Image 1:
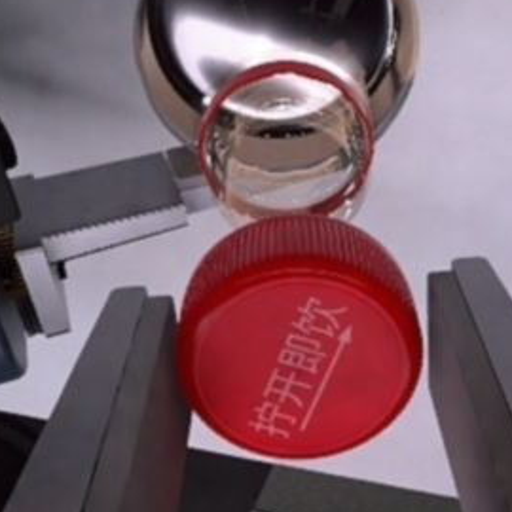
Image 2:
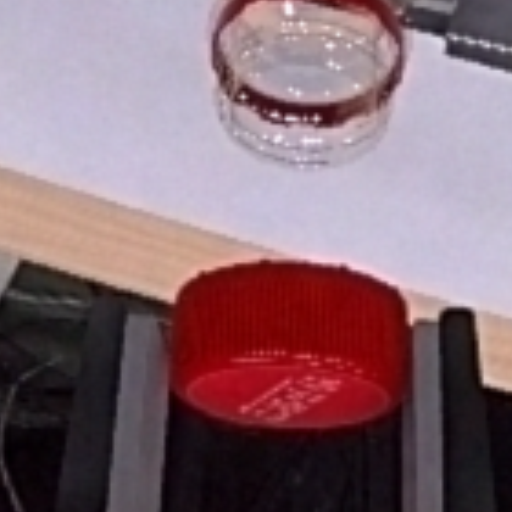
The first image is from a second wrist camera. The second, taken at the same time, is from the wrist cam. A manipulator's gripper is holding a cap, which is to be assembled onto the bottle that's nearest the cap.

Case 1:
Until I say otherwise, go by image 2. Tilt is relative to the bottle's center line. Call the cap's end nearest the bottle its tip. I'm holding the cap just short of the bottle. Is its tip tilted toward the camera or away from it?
Toward the camera.
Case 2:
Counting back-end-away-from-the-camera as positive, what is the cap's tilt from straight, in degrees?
8 degrees
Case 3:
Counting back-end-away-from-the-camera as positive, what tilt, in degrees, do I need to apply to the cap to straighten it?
-8 degrees
